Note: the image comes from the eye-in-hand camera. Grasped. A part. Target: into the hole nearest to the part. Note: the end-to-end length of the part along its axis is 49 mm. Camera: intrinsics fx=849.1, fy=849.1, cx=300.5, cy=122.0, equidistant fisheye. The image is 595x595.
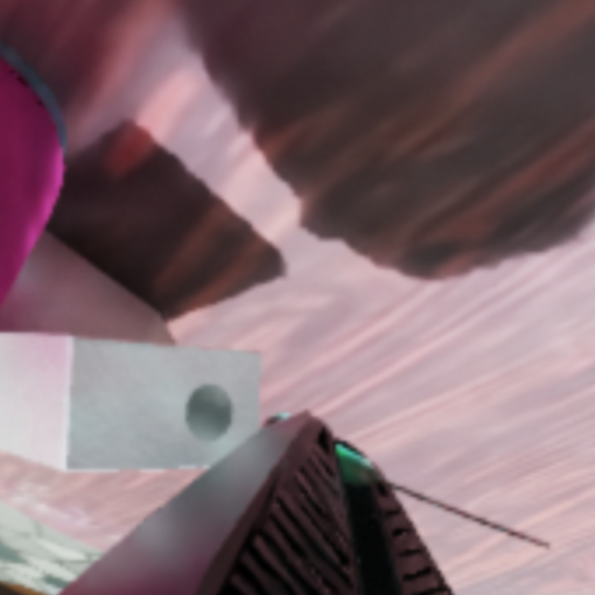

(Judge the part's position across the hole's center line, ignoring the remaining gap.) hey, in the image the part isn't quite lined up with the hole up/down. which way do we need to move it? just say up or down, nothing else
up

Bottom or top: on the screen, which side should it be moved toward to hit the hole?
top

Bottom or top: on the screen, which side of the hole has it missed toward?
bottom

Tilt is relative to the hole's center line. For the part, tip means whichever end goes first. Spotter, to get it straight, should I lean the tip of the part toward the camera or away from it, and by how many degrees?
Toward the camera, 5.6°

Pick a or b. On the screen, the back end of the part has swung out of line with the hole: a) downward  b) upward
a

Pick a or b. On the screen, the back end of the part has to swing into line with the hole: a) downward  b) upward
b

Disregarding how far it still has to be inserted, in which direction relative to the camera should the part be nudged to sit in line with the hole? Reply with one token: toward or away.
toward

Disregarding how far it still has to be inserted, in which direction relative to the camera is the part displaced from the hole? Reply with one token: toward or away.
away

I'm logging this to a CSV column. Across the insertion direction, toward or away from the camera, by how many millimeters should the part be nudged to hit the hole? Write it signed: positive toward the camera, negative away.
5.0
